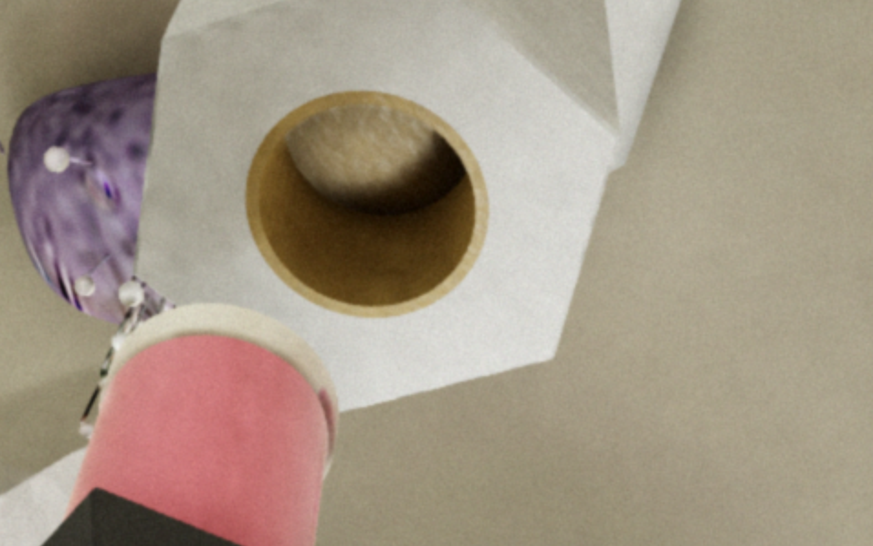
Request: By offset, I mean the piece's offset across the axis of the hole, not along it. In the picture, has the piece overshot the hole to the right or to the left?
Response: It has overshot to the left.
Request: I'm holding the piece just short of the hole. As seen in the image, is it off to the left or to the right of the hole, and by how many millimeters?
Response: To the left, 9.4 mm
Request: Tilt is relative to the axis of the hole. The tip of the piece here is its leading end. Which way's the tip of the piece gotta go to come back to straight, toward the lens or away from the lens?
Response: Away
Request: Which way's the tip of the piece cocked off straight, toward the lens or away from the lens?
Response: Toward
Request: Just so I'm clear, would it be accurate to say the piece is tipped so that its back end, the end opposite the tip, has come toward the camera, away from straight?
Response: No
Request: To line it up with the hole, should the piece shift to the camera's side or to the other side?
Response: the camera's side
